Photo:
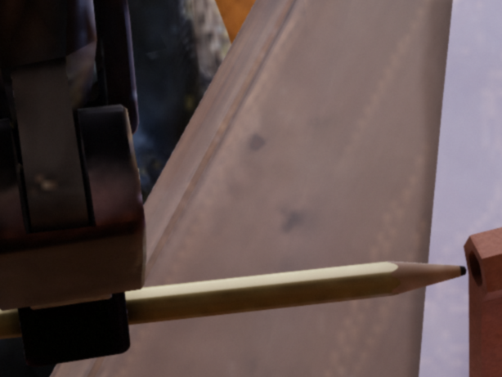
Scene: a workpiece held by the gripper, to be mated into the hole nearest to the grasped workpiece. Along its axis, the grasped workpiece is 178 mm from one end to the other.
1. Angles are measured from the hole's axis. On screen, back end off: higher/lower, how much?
Higher, 7.7°
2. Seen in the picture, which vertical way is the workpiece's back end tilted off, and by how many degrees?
Up, 7.7°
